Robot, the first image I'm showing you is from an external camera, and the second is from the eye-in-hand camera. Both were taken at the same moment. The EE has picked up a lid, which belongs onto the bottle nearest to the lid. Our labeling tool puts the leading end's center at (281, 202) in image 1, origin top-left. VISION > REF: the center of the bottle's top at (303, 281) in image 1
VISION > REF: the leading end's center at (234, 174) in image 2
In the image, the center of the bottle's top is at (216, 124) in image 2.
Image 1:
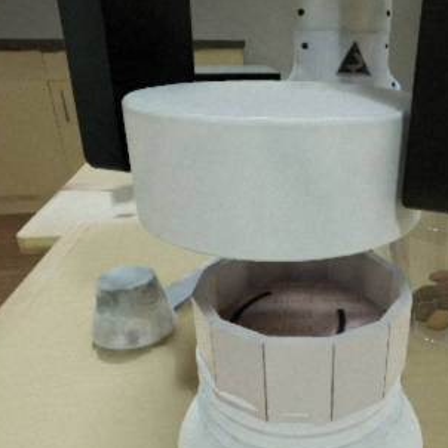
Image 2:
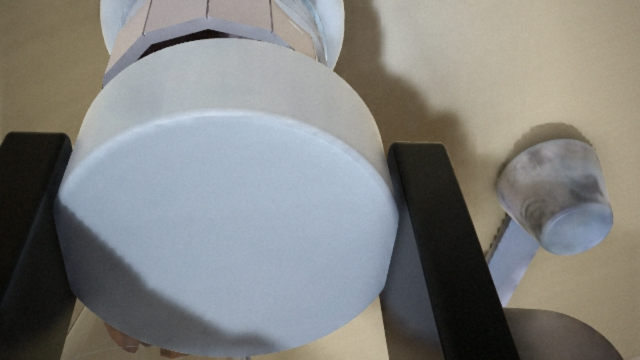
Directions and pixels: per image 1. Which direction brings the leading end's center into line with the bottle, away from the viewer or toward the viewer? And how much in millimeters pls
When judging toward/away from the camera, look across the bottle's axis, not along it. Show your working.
Image 1: leading end at (281, 202), bottle at (303, 281)
Image 2: leading end at (234, 174), bottle at (216, 124)
Let g be the gap along the axis, d the offset away from image 1's camera, and s the offset to the right in image 1
s ≈ -3.4 mm
In image 1 it looks 13.0 mm out along the axis: 0.88 g + 0.48 d + 0.01 s = 13.0
In image 2 it looks 7.1 mm out along the axis: 0.57 g + 0.74 d + 0.35 s = 7.1
Solving: g = 15.0 mm, d = -0.4 mm
Answer: 0.4 mm away

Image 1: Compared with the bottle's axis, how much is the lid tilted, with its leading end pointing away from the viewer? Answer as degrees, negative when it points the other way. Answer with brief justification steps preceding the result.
Leading end at (281, 202)
10 mm back along its center line: (281, 140)
If it were straight, that would be at (280, 140)
The difference has a component of 0.1 px toward the viewer
At about 1.29 px/mm, that's 0.1 / 1.29 = 0.1 mm
Its back end leans asin(0.1 / 10) = 1° that way, so its leading end points away from the viewer
Answer: 1

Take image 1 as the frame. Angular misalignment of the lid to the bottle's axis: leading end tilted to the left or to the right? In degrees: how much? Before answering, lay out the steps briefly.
Leading end at (281, 202)
10 mm back along its center line: (281, 140)
If it were straight, that would be at (280, 140)
The difference has a component of 1.1 px to the right
At about 6.52 px/mm, that's 1.1 / 6.52 = 0.2 mm
Its back end leans asin(0.2 / 10) = 1° that way, so its leading end points to the left
Answer: 1 degree left
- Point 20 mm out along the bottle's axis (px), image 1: (302, 171)
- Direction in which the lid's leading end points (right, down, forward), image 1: [-0.02, 0.90, 0.43]
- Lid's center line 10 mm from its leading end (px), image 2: (232, 220)
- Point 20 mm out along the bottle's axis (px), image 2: (212, 204)
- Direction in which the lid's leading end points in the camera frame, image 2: [-0.08, -0.63, 0.77]
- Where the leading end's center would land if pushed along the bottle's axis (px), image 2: (235, 117)
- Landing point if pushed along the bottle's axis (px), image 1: (283, 282)

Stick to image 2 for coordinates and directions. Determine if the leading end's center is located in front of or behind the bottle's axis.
In front

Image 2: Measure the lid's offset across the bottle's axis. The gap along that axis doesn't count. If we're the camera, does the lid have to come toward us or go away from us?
away from us
